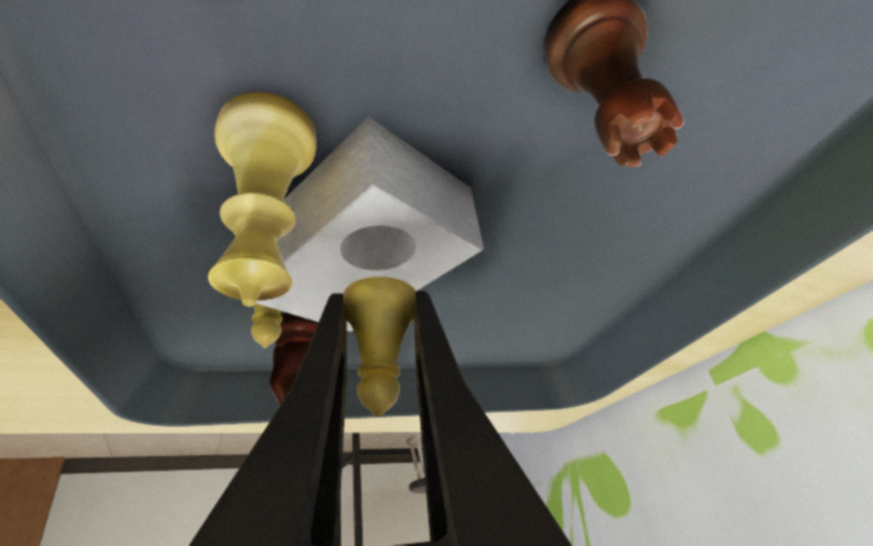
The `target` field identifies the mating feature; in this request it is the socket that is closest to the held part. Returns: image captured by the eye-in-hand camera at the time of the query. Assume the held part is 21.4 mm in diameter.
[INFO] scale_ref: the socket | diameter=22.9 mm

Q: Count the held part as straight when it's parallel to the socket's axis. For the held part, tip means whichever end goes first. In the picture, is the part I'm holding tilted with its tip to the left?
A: No

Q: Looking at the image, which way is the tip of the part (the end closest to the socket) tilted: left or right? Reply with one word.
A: right

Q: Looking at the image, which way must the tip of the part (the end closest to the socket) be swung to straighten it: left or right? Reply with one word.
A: left
